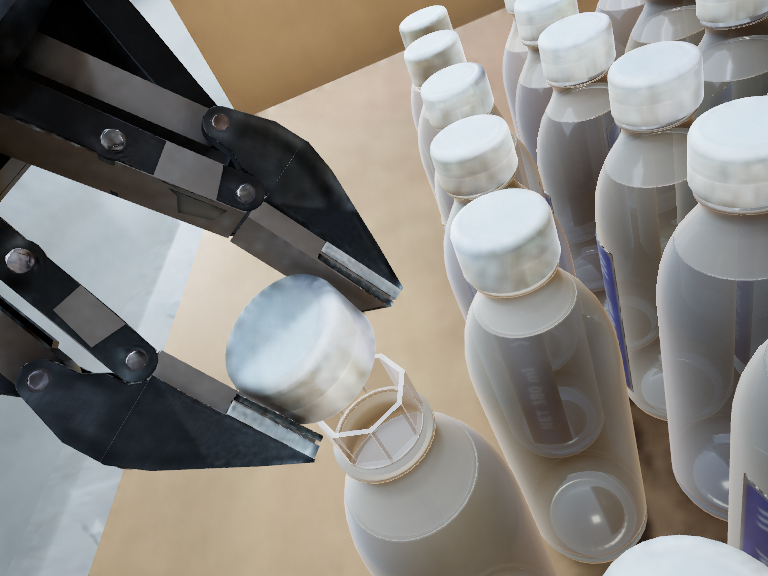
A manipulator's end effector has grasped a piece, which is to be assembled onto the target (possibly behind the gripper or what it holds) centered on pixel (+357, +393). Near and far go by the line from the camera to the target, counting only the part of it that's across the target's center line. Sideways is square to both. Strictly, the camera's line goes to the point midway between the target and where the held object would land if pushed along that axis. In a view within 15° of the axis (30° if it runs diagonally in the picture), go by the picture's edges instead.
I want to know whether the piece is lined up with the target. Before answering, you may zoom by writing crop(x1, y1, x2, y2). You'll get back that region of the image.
crop(250, 250, 510, 510)
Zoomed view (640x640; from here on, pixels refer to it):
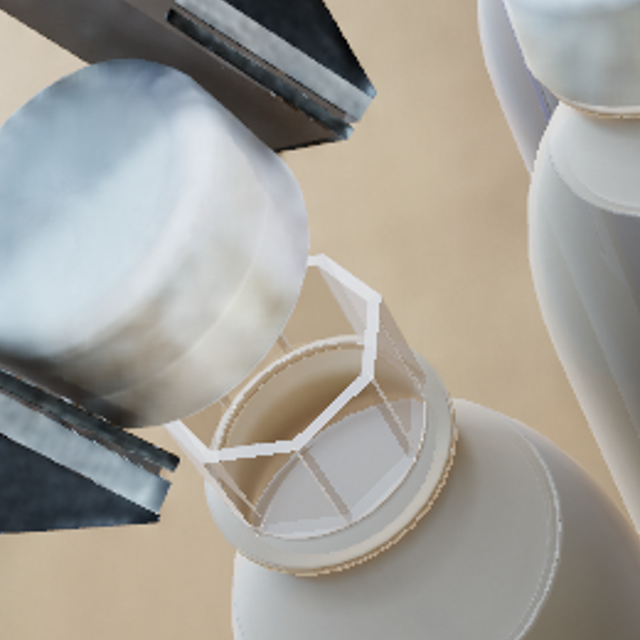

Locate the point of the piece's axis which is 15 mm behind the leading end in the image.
x=83, y=209

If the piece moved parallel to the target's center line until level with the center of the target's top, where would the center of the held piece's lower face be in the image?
x=226, y=352

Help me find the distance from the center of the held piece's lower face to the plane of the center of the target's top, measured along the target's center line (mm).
13 mm

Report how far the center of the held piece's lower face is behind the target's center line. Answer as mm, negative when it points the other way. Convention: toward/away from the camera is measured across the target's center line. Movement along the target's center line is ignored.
+3

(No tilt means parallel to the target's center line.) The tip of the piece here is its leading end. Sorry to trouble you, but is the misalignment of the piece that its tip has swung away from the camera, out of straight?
Yes

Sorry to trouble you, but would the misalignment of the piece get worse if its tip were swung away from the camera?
Yes

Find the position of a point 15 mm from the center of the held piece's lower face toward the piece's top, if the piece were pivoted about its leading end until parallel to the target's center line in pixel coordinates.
x=104, y=178

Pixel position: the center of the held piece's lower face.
x=173, y=277

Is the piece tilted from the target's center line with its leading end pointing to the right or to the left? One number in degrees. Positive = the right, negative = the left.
+12
